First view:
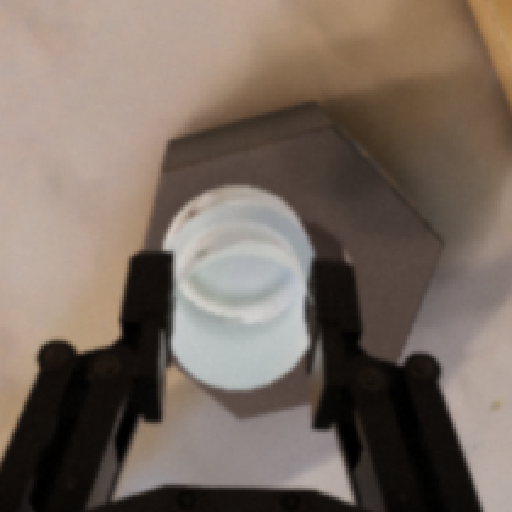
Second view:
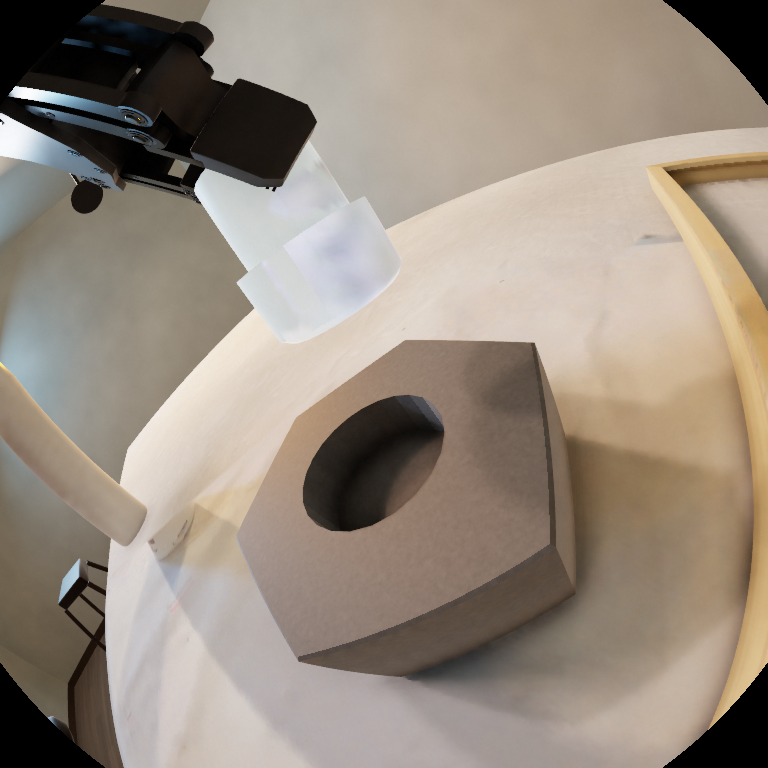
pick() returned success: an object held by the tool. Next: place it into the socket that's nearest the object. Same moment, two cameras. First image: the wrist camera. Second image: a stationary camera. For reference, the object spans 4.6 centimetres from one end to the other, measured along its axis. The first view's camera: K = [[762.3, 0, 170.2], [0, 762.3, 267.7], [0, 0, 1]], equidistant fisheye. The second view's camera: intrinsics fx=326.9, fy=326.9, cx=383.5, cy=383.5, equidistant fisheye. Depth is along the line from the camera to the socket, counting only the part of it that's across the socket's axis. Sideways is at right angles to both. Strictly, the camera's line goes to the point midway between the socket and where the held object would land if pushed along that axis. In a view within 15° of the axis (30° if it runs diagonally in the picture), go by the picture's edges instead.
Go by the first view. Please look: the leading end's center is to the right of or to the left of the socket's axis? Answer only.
left

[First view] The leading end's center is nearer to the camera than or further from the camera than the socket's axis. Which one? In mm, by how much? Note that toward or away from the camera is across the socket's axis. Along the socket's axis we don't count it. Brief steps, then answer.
The first view: leading end at x=235, y=255, socket at x=284, y=285
The second view: leading end at x=341, y=302, socket at x=366, y=456
Let g be the gap along the axis, d the offset away from the first view's camera, and s the offset to the right in the first view
s ≈ -12.3 mm
In the first view it looks -9.9 mm out along the axis: 0.41 g + 0.91 d + 0.06 s = -9.9
In the second view it looks 32.0 mm out along the axis: 0.81 g - 0.04 d - 0.59 s = 32.0
Solving: g = 29.4 mm, d = -23.3 mm
Answer: nearer, 23.3 mm

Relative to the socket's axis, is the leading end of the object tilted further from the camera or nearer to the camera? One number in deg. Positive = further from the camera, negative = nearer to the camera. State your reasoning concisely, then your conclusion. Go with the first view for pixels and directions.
Leading end at x=235, y=255
30 mm back along its center line: x=237, y=299
If it were straight, that would be at x=238, y=305
The difference has a component of 6.7 px nearer to the camera
At about 4.12 px/mm, that's 6.7 / 4.12 = 1.6 mm
Its tail end leans asin(1.6 / 30) = 3° that way, so its leading end points further from the camera
Answer: 3
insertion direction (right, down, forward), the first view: [0.05, -0.38, 0.92]
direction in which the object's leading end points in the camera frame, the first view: [0.06, -0.33, 0.94]
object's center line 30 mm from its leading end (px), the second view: x=276, y=207
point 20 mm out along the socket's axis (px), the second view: x=314, y=404
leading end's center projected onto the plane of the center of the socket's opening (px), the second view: x=401, y=382
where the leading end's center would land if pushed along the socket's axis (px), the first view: x=232, y=218
